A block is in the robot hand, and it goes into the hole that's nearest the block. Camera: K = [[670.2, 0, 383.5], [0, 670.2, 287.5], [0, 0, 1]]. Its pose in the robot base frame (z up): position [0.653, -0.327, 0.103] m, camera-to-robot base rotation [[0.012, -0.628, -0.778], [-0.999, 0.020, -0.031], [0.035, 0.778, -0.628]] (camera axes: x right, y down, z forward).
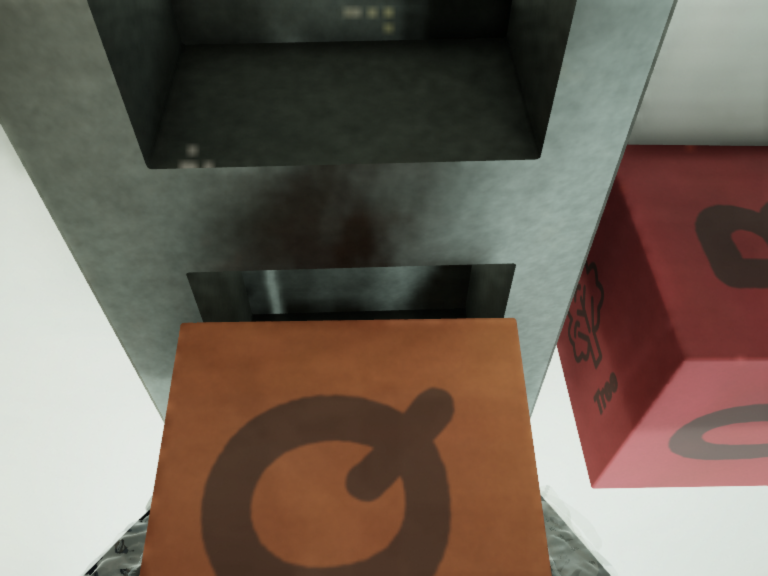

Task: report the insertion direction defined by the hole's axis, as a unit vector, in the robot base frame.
[0.00, 0.00, -1.00]

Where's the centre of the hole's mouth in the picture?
(357, 356)

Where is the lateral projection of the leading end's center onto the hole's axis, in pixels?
(357, 386)

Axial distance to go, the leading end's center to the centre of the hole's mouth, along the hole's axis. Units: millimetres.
6.2 mm

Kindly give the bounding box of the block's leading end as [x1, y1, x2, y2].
[179, 313, 516, 435]

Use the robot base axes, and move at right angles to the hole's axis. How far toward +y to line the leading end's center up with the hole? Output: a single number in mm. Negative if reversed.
-0.2

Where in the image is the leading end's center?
(355, 385)

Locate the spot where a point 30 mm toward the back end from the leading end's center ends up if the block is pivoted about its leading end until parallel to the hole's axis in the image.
(357, 556)

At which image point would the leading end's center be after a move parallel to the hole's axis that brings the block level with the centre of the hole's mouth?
(355, 355)

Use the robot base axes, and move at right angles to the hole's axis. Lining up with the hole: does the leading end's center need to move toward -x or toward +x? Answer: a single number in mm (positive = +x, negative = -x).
-0.3

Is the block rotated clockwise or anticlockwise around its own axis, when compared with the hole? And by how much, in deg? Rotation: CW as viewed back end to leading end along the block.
Anticlockwise, 1°

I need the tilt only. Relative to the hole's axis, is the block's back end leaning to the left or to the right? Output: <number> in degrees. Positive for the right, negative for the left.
-1

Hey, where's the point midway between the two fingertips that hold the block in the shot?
(353, 514)

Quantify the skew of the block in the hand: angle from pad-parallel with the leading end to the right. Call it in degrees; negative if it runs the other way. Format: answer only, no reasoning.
0

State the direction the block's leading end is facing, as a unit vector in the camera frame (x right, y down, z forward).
[-0.02, -0.85, 0.53]

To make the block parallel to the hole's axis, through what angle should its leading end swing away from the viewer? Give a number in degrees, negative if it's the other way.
7

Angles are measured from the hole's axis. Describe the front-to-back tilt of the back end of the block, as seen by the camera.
Leaning away from the camera

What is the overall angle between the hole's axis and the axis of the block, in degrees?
7°
